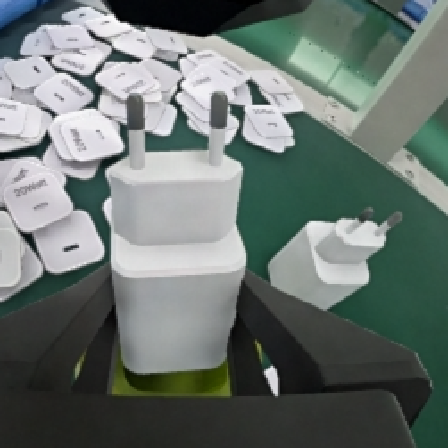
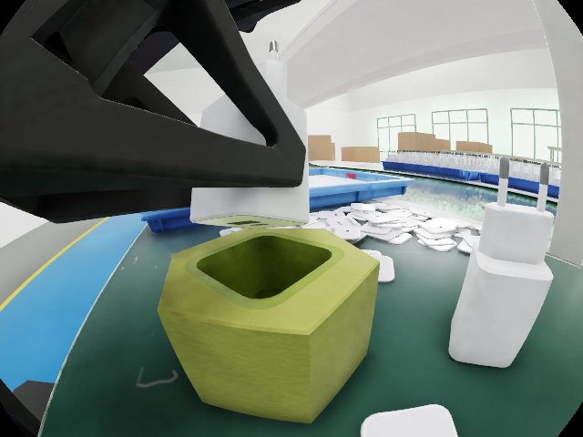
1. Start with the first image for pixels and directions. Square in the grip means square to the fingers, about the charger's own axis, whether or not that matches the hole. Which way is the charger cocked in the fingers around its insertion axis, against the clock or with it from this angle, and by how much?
Against the clock, 6°
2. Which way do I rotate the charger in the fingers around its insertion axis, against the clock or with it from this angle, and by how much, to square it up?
With the clock, 6°
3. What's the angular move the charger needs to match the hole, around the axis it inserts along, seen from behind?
2 degrees clockwise
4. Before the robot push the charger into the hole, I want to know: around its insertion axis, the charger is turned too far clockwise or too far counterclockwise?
Too far counterclockwise
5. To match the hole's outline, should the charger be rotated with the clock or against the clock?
with
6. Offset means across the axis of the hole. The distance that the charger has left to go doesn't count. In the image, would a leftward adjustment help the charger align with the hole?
No
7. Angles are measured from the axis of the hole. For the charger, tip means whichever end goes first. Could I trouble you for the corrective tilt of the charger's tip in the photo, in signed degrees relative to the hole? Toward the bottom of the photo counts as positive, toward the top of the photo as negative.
-20°
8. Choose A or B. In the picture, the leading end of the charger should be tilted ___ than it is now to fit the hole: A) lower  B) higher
B
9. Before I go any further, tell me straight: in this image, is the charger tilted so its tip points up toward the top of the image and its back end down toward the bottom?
No
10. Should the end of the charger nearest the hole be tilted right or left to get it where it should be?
left
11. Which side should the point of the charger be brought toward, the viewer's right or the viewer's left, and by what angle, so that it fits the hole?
The viewer's left, 12°
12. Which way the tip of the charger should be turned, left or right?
It should be turned to the left.
